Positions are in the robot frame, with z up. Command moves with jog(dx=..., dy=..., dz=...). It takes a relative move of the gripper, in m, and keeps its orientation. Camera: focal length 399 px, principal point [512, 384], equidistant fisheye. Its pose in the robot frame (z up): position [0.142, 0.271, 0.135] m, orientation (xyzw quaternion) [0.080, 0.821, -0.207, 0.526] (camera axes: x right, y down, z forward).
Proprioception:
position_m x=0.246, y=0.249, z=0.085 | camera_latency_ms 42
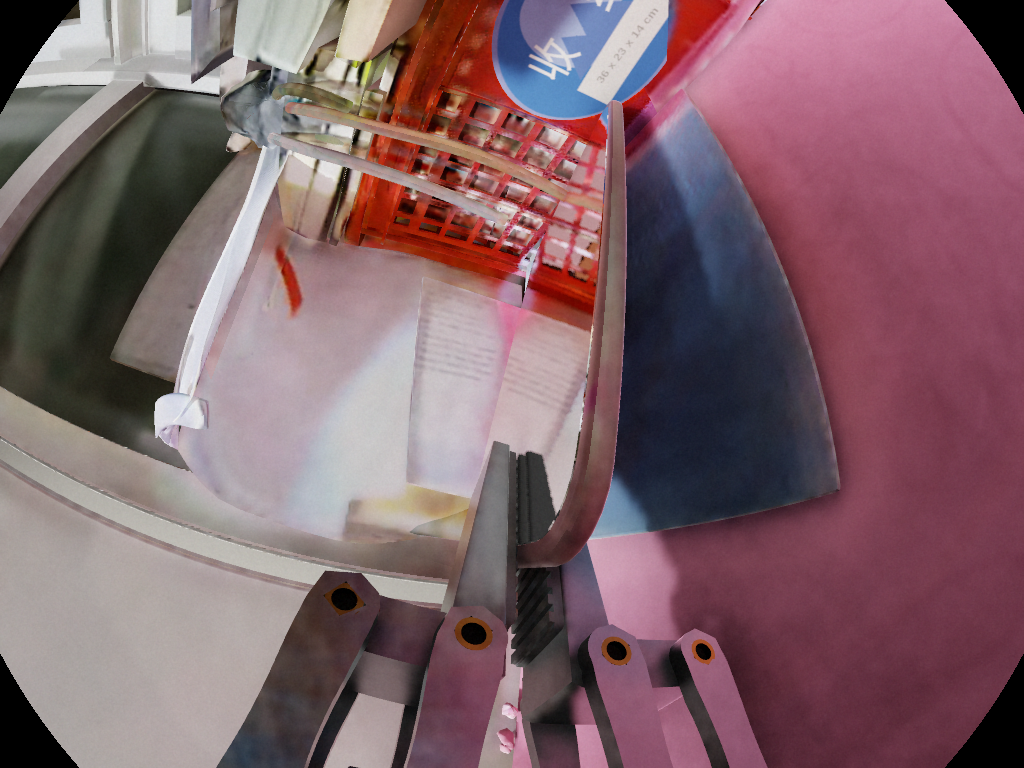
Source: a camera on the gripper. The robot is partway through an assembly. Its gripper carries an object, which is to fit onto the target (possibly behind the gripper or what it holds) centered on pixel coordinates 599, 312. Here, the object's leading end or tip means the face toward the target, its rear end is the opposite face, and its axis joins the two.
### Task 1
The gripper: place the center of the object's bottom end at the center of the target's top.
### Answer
jog(dx=0.001, dy=-0.011, dz=-0.023)

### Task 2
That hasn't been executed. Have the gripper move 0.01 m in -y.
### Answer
jog(dx=0.000, dy=-0.010, dz=0.000)

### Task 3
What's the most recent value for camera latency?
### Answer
42 ms
